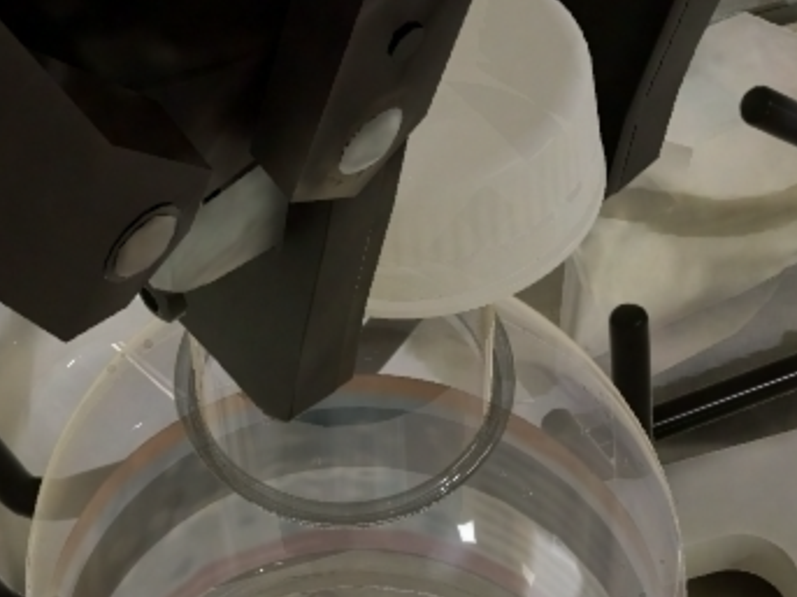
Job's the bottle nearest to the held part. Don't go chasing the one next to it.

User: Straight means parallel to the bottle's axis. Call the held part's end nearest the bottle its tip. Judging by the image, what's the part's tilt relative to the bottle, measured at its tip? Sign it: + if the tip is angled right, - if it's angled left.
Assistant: 6.6°
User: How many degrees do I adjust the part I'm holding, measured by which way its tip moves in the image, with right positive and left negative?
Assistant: -6.6°
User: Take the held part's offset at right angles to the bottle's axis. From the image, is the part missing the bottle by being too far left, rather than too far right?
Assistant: No
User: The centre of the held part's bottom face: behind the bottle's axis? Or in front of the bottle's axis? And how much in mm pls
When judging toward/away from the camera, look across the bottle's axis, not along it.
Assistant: Behind, 6.3 mm
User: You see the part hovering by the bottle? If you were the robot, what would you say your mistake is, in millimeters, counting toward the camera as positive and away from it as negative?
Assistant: -6.3 mm
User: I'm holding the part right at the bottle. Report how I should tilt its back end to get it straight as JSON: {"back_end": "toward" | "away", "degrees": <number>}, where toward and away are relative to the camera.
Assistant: {"back_end": "toward", "degrees": 9.2}
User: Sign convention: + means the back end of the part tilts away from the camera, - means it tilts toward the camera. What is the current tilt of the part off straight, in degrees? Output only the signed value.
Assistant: +9.2
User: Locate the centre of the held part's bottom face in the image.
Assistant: [421, 186]
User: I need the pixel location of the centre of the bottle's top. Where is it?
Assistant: [344, 370]
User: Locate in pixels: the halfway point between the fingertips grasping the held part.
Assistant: [380, 212]
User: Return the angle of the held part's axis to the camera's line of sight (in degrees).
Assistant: 46.9 degrees
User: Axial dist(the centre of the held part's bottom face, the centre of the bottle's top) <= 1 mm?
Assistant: No
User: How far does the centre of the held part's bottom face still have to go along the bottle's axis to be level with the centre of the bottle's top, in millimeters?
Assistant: 16.7 mm
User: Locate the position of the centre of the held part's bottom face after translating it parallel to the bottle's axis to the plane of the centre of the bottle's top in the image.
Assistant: [420, 306]
